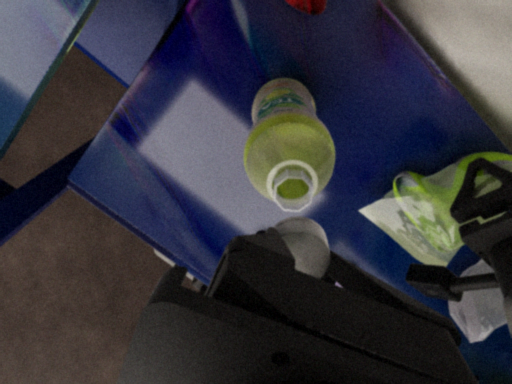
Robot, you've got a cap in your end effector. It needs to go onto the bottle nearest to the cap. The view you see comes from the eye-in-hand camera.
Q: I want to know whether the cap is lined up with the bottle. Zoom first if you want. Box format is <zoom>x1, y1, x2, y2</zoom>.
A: <zoom>210, 120, 370, 280</zoom>
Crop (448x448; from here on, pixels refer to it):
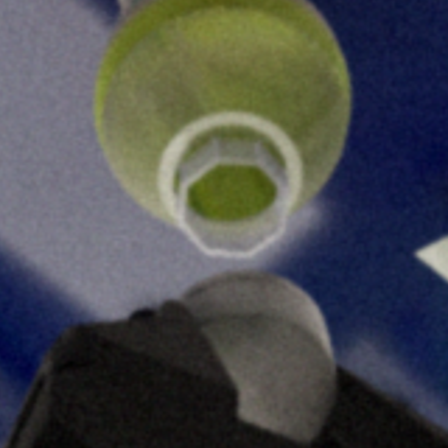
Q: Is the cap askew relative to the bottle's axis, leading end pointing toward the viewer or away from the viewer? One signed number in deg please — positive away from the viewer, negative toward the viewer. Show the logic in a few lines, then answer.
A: If it were straight, the cap would be seen about 34° from end-on
It's seen about 30° from end-on
Its tail end leans 34 - 30 = 4° toward the viewer, so its leading end points away from the viewer
Final answer: 4
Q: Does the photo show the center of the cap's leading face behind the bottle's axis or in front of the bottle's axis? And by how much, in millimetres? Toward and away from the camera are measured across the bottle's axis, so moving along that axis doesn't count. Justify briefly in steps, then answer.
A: Leading end at [243, 345], bottle at [233, 208]
Gap along the axis ≈ 33.7 mm
Pushed straight on, it lands at [235, 256]
Its miss has a component of 47.8 px away from the viewer
Scale that way ≈ 4.17 px/mm
Offset = 47.8 / 4.17 = 11.5 mm
Final answer: Behind, 11.5 mm
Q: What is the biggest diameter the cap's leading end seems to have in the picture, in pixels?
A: 168 px
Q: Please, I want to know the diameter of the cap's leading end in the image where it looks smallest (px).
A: 145 px
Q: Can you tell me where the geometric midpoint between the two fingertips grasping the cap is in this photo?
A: [241, 362]
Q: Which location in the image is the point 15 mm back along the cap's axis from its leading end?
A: [247, 389]
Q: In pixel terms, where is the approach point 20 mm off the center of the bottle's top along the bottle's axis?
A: [237, 254]
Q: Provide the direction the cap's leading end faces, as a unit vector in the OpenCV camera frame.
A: [0.06, -0.37, 0.93]
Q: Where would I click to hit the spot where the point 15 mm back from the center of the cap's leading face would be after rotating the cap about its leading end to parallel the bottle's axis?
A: [248, 394]
